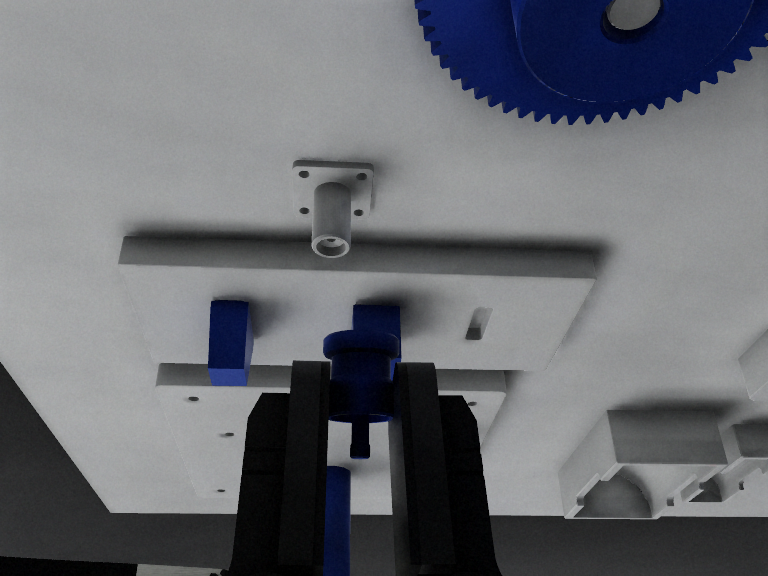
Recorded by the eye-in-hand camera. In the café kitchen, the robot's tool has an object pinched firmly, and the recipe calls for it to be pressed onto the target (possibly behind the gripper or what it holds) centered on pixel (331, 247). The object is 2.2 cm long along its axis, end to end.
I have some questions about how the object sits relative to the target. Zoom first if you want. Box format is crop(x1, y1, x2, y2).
crop(160, 180, 500, 520)
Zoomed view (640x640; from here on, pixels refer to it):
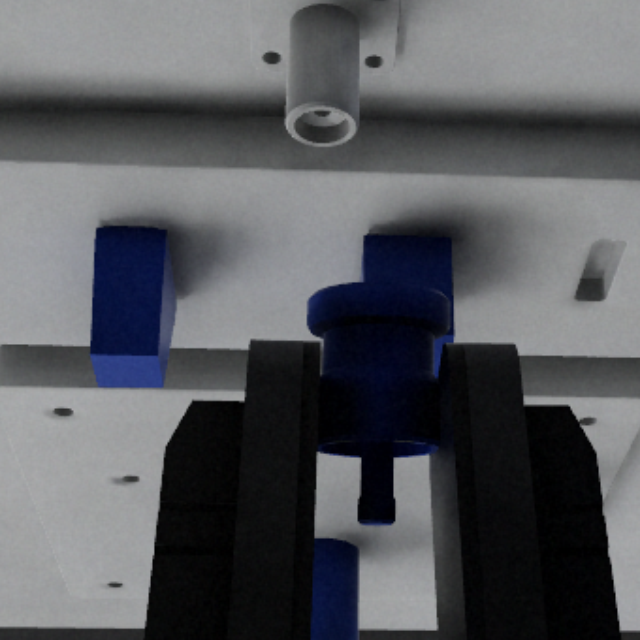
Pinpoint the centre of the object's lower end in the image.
(379, 298)
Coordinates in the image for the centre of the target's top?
(322, 126)
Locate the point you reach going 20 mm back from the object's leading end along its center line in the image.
(376, 498)
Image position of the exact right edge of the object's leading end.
(450, 299)
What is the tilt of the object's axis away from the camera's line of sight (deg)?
76 degrees
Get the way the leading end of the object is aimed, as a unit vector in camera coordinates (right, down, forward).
[0.00, -0.95, 0.31]
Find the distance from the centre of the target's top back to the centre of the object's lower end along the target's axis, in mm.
24.0 mm
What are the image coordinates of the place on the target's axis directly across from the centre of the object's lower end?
(317, 314)
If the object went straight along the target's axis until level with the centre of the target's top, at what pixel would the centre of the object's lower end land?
(378, 109)
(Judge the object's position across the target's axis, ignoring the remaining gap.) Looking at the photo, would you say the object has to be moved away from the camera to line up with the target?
Yes
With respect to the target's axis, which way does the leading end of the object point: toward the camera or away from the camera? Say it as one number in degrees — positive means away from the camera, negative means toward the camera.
-15
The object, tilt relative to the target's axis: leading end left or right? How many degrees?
0 degrees
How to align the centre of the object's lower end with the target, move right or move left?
Left
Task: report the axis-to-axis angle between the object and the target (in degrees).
15 degrees
